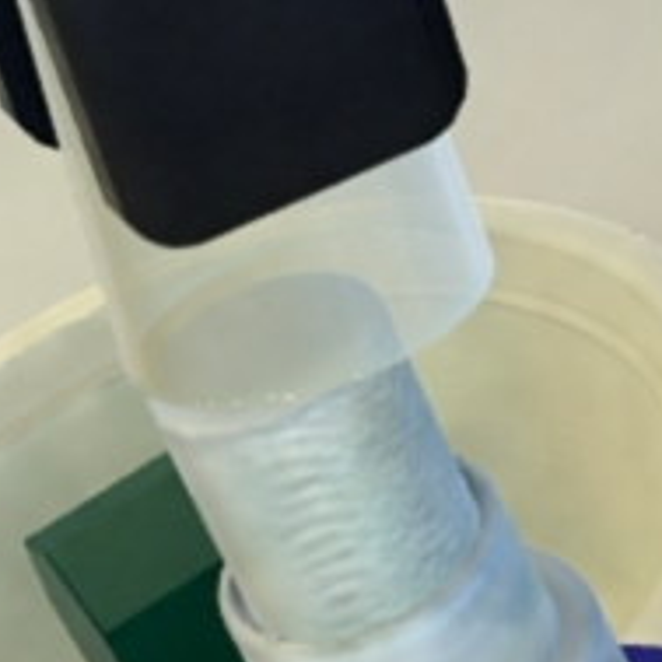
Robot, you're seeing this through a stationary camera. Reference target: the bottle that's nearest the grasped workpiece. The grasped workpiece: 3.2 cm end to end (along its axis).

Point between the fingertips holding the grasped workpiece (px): (243, 118)
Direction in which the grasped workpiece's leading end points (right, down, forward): [0.31, 0.88, 0.35]
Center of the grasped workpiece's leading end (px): (308, 313)
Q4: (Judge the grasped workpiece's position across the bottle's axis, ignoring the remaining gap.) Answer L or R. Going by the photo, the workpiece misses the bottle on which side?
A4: R
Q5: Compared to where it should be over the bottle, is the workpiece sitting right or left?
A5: right
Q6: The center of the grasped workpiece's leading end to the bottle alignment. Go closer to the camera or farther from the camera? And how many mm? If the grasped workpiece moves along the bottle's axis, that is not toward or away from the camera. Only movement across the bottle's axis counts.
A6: 6.8 mm farther
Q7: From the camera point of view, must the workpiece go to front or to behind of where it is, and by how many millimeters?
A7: To behind, 6.8 mm
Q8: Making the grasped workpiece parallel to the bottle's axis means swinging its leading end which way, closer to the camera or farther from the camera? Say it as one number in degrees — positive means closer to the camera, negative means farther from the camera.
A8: -7.1
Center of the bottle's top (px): (261, 347)
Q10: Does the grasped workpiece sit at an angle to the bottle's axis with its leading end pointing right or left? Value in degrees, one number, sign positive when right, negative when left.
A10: -7.5
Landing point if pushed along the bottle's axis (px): (336, 371)
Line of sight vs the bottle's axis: 58.8°
